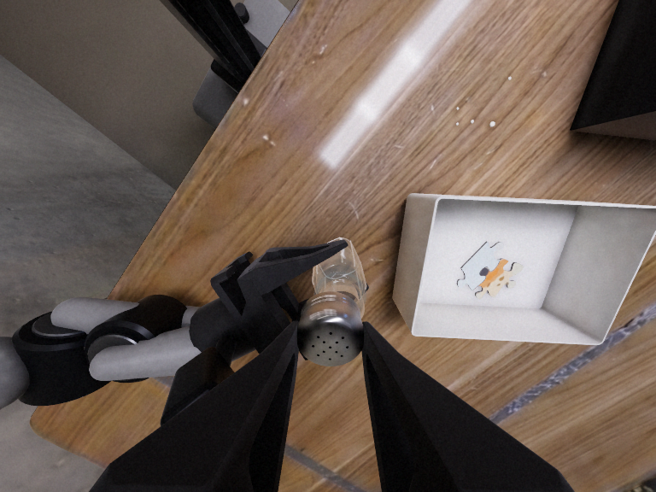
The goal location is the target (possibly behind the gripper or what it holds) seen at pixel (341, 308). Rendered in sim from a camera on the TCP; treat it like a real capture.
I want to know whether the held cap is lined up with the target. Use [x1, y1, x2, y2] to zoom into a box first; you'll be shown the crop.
[280, 240, 400, 360]
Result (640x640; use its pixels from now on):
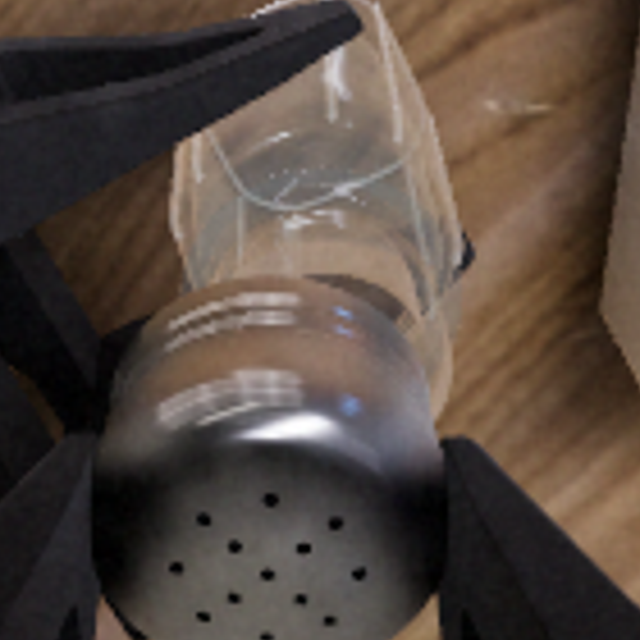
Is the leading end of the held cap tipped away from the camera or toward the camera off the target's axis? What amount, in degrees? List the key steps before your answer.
Leading end at (270, 409)
20 mm back along its center line: (269, 563)
If it were straight, that would be at (268, 545)
The difference has a component of 19.2 px away from the camera
At about 9.46 px/mm, that's 19.2 / 9.46 = 2.0 mm
Its rear end leans asin(2.0 / 20) = 6° that way, so its leading end points toward the camera
So: Toward, 6°
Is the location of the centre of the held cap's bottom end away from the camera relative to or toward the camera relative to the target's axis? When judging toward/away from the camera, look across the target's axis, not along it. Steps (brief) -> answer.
Leading end at (270, 409), target at (326, 367)
Gap along the axis ≈ 15.5 mm
Pushed straight on, it lands at (271, 331)
Its miss has a component of 37.8 px toward the camera
Scale that way ≈ 7.46 px/mm
Offset = 37.8 / 7.46 = 5.1 mm
So: Toward
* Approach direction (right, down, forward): [0.02, -0.28, 0.96]
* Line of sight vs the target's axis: 33°
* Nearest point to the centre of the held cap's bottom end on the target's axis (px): (332, 450)
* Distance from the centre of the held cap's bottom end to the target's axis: 8.2 mm
